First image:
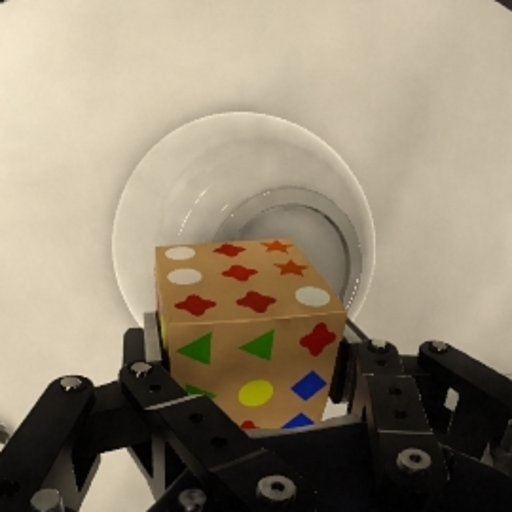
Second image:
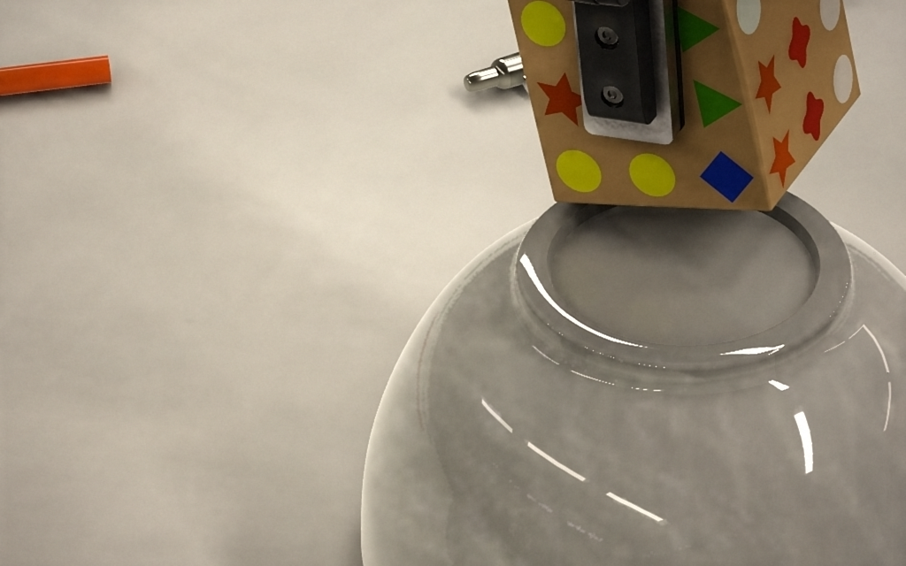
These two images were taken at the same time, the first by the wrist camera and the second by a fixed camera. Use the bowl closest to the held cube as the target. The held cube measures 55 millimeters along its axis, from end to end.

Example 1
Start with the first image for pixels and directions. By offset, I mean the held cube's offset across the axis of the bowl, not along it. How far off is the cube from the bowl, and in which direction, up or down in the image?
9 mm down
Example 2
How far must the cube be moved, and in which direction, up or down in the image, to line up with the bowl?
9 mm up
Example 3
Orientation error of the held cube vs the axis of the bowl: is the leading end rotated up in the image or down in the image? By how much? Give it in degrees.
15 deg up
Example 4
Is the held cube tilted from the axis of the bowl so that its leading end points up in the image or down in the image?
Up
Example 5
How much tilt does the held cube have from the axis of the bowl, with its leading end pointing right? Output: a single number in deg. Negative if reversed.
1
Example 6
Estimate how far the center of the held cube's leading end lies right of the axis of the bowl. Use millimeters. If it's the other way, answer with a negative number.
-31
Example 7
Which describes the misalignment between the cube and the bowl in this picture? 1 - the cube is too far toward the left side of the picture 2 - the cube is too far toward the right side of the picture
1
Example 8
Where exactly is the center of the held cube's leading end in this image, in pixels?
(222, 302)
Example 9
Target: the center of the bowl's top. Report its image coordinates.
(287, 272)
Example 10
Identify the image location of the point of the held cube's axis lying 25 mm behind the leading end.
(234, 337)
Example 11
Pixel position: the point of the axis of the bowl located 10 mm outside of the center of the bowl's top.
(295, 277)
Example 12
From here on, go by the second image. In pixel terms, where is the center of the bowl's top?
(682, 272)
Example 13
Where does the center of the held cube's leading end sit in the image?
(710, 151)
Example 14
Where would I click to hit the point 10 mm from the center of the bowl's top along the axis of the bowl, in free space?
(683, 236)
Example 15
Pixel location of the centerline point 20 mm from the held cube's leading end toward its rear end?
(692, 73)
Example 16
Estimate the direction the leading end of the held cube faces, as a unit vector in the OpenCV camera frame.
[0.24, 0.85, 0.47]
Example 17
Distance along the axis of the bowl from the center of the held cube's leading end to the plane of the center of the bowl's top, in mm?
10 mm
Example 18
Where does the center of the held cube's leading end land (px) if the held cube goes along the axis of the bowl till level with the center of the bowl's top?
(709, 188)
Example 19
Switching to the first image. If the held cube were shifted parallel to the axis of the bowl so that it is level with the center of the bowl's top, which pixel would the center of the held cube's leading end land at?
(216, 295)
